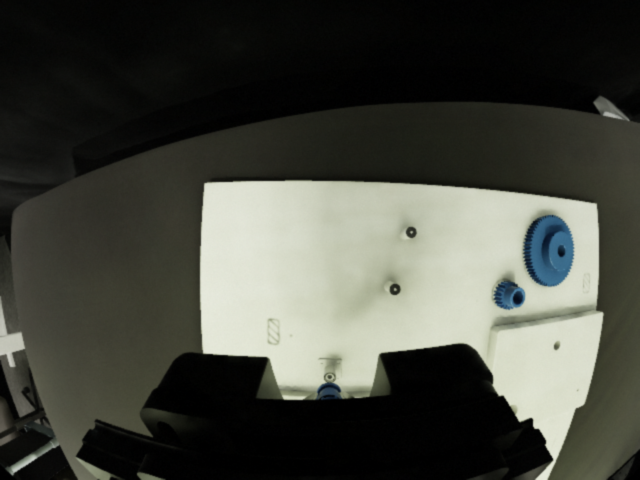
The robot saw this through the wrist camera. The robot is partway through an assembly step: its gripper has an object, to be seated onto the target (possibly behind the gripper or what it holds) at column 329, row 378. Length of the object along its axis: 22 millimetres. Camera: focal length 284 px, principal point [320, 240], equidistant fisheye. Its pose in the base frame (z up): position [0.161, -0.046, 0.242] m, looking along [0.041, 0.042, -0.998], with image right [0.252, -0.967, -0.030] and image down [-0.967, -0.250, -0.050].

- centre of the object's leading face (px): [329, 392]
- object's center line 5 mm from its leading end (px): [329, 396]
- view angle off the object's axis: 29 degrees
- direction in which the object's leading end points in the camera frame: [0.01, 0.04, 1.00]
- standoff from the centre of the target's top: 31.4 mm
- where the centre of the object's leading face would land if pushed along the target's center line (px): [329, 372]

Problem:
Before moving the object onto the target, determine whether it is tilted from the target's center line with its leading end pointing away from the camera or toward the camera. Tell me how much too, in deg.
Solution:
toward, 1 degree

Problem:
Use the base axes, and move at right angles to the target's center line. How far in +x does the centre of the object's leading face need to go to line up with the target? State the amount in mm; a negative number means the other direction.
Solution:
-4.5

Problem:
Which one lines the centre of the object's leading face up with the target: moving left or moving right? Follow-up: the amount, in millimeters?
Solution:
right, 0.5 mm

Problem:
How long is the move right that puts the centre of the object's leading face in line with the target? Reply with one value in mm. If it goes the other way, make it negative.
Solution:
0.5

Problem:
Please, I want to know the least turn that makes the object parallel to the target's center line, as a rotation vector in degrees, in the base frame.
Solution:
[-1, 0, 0]

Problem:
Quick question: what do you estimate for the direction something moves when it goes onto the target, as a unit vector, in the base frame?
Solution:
[0.00, 0.00, -1.00]

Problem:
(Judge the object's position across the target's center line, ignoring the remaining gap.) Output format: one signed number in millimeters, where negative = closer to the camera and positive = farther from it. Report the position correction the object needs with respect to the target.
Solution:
4.8

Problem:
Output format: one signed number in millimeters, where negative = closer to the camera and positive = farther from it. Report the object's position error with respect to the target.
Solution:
-4.8

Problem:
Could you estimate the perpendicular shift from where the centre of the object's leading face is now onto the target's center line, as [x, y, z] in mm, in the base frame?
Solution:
[-4.5, -1.7, 0.0]
